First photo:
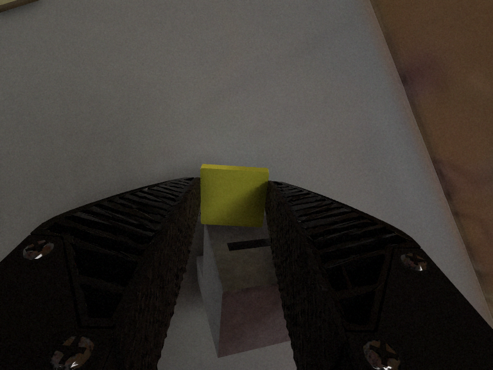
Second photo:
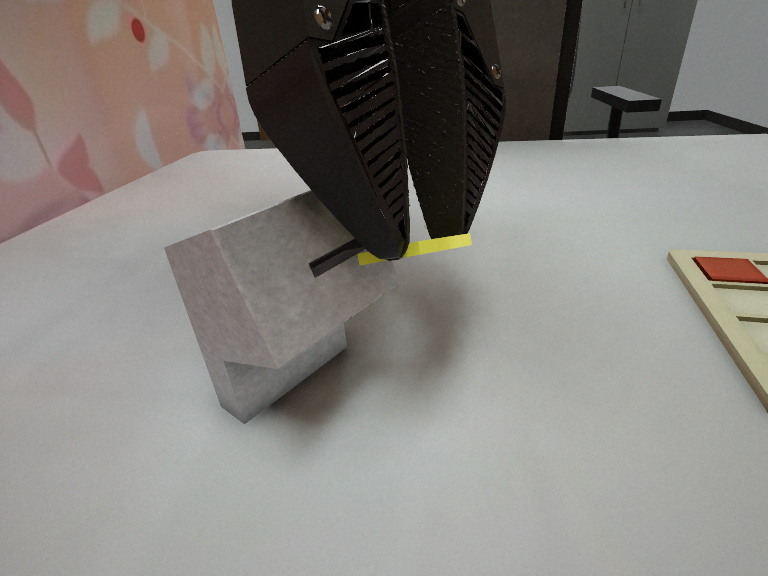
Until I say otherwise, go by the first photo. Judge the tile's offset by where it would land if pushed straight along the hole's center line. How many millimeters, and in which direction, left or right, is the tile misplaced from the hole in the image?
12.1 mm, left
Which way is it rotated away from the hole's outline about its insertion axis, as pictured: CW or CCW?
CW
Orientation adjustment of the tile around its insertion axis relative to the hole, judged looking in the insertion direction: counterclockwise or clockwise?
counterclockwise
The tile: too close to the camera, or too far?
Too far
